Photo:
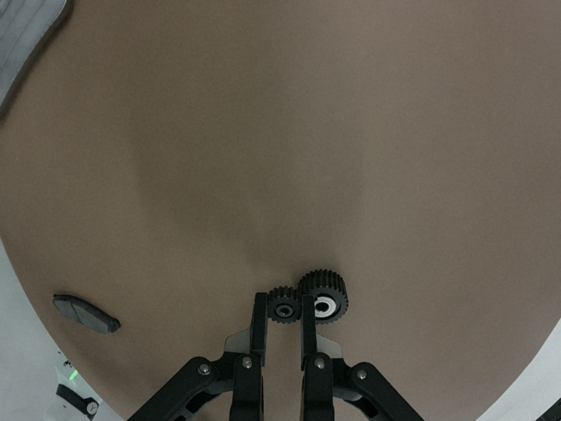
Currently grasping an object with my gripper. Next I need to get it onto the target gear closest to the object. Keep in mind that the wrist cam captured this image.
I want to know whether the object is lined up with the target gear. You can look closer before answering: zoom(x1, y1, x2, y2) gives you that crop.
zoom(200, 140, 410, 350)
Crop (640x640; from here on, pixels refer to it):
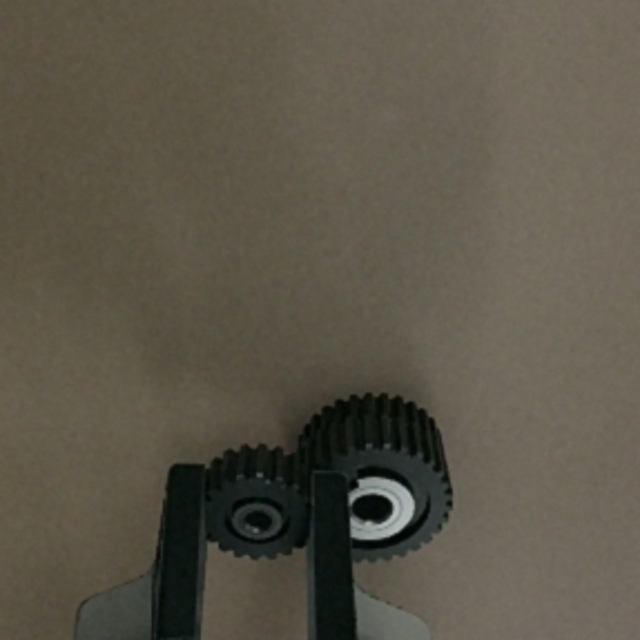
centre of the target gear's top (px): (371, 510)
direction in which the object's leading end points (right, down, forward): [0.07, -0.35, 0.93]
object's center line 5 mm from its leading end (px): (258, 504)
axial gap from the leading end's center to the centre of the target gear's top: 0.4 mm
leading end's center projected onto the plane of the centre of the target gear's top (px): (260, 486)
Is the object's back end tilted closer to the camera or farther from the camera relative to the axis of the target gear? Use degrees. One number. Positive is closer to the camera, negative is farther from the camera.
0
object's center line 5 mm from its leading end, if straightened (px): (257, 504)
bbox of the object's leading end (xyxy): [201, 441, 318, 528]
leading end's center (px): (259, 487)
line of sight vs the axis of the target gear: 43 degrees
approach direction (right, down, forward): [0.09, -0.36, 0.93]
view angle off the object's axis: 41 degrees
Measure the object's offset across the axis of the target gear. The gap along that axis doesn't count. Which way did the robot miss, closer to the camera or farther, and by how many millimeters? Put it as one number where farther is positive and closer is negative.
-6.0 mm
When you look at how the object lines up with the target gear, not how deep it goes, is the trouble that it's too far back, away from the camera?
No
